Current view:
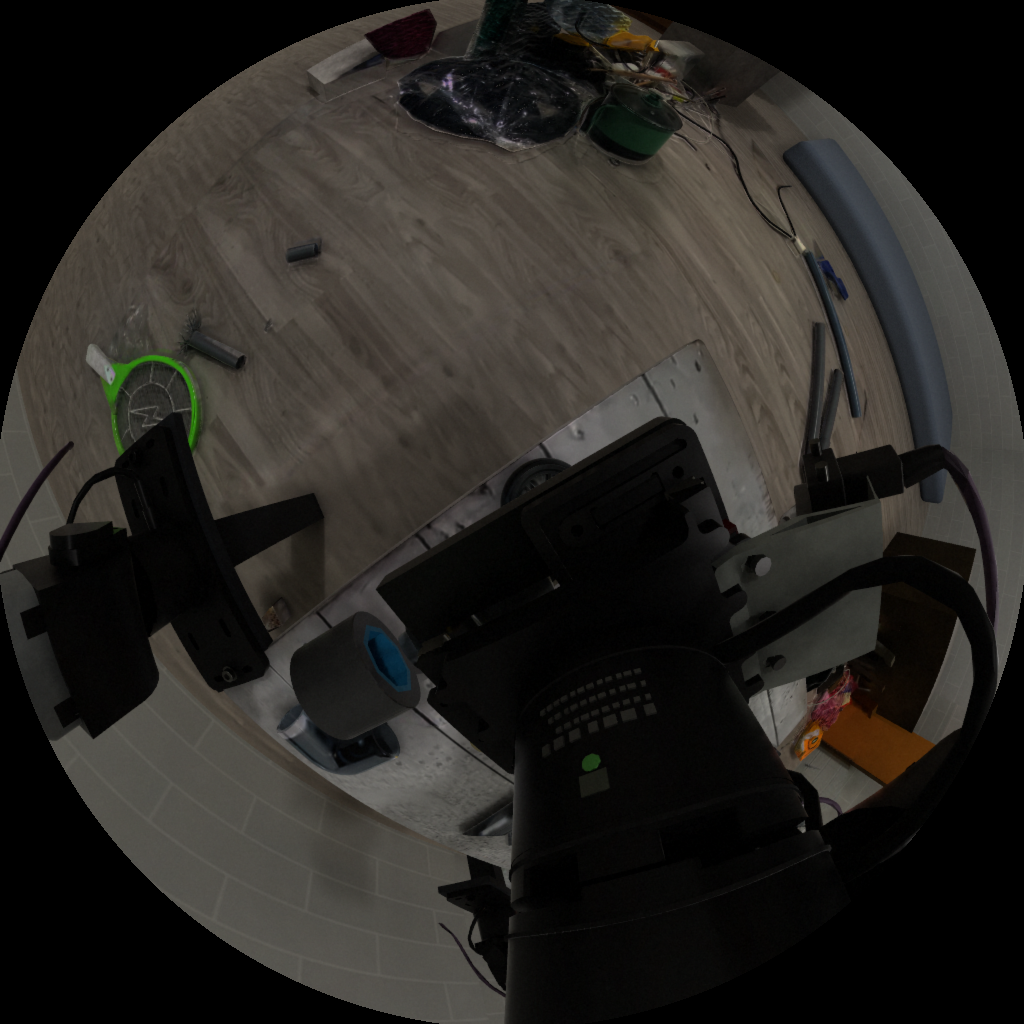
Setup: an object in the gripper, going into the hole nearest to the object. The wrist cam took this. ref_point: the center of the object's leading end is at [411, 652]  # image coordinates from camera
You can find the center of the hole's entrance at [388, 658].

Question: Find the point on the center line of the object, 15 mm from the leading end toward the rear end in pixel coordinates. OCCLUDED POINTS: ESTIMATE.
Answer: [435, 636]
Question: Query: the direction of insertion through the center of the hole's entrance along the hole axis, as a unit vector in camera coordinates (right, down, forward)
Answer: [-0.84, 0.53, -0.12]
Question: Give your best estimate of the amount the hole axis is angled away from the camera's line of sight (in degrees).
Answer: 67.7 deg
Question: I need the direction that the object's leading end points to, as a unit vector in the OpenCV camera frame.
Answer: [-0.79, 0.58, -0.17]
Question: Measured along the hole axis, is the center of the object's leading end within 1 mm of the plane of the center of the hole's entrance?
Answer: No
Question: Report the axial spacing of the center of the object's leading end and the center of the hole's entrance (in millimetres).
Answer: 12.3 mm
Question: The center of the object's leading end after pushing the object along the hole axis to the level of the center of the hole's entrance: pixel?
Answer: [392, 663]
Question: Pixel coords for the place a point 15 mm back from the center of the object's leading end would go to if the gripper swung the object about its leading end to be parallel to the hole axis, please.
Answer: [436, 638]
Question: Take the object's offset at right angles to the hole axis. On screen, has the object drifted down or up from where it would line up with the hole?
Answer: Down
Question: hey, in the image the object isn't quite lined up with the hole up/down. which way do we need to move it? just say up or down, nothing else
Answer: up
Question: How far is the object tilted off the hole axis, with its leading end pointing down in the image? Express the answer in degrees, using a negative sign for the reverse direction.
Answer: 4.6
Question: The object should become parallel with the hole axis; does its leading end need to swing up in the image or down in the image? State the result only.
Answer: Up
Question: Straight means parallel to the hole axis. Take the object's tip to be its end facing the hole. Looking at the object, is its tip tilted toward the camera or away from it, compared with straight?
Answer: toward
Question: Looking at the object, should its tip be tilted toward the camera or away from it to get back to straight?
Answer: away
